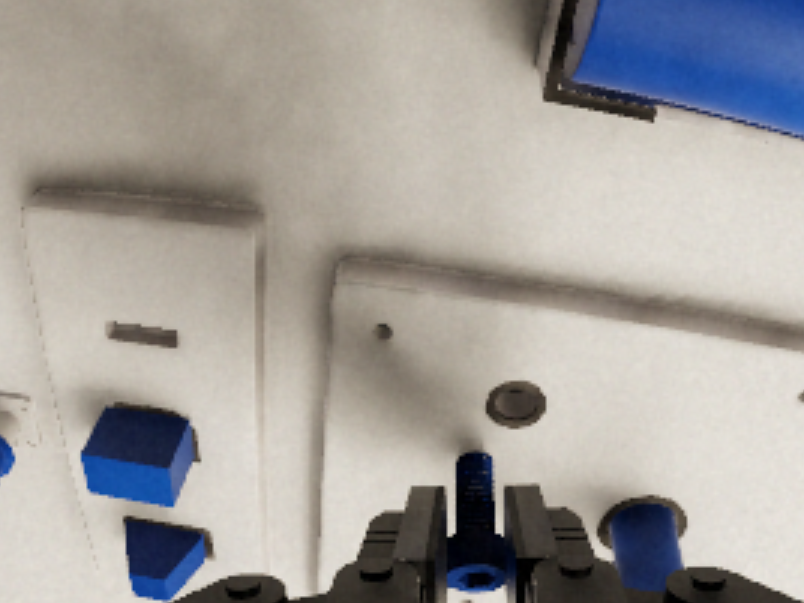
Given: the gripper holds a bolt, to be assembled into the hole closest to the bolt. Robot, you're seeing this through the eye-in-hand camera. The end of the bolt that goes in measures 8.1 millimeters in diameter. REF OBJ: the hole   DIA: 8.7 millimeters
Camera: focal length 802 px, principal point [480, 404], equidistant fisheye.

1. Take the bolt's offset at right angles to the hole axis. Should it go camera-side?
Yes.
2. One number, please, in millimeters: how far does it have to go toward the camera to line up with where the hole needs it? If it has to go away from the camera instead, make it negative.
+13 mm
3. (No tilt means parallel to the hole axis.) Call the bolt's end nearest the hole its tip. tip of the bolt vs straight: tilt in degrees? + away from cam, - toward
-12°
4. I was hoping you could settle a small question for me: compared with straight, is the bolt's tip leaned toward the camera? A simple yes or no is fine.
Yes
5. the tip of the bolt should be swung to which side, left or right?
right
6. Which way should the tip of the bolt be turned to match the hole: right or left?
Right
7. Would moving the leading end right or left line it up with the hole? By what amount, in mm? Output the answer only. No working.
Right, 9 mm
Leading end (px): [474, 460]
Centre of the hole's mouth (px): [516, 405]
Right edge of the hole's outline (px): [537, 405]
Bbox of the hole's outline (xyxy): [494, 388, 537, 421]
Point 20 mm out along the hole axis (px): [518, 472]
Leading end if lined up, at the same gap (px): [516, 415]
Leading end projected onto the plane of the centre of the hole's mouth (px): [474, 450]
